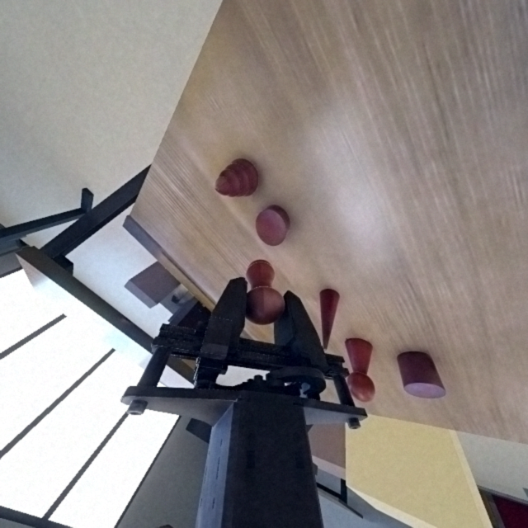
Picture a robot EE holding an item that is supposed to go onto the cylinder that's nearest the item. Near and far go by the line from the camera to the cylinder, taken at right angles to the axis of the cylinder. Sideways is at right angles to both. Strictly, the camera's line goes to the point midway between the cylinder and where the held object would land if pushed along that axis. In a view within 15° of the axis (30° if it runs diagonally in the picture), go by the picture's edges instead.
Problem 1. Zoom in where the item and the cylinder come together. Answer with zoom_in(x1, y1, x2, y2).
zoom_in(190, 180, 350, 340)
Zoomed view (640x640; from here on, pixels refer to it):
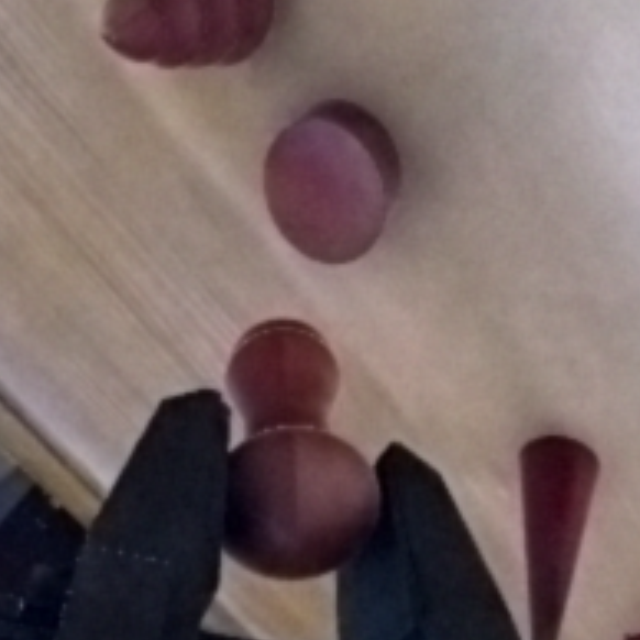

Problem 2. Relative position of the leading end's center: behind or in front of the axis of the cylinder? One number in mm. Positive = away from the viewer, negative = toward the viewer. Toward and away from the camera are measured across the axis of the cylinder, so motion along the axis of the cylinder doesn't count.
13.9

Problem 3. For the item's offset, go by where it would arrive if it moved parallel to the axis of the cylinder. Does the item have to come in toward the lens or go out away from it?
in

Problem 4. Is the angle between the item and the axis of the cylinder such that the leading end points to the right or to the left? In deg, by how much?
left, 17°

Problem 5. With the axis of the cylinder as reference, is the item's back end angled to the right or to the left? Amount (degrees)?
right, 17°

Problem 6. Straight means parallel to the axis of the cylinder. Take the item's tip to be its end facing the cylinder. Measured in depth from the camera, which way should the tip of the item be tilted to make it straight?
Toward the camera

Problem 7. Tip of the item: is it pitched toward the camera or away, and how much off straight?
Away, 20°

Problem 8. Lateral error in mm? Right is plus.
14.9 mm

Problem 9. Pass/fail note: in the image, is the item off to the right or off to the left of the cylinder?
Off to the right
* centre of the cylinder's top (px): (321, 197)
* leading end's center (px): (281, 361)
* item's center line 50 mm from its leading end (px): (296, 520)
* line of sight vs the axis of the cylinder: 31°
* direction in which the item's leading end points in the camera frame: [-0.07, -0.48, 0.88]
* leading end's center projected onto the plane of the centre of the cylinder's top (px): (341, 264)
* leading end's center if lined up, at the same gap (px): (252, 285)
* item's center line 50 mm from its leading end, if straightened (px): (172, 536)
